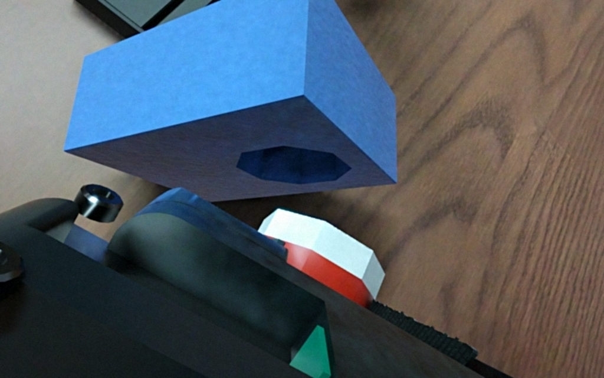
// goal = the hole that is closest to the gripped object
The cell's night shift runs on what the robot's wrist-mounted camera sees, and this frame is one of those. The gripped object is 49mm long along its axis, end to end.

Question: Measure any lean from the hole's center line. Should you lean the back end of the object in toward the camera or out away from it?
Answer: away
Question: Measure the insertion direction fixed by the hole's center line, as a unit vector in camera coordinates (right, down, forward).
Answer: [0.05, -0.96, 0.27]
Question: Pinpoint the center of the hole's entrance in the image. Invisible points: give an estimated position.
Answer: [292, 167]
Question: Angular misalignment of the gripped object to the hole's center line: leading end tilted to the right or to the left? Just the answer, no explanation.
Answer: Right
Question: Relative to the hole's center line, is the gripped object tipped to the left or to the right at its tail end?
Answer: Left
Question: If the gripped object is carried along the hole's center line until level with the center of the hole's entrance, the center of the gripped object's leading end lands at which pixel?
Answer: [326, 157]
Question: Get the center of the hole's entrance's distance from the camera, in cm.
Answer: 15.1 cm
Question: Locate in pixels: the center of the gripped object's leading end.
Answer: [323, 245]
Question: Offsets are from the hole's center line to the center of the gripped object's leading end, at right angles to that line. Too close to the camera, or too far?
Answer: Too close.
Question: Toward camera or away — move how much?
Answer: 12.9 mm away from the camera.
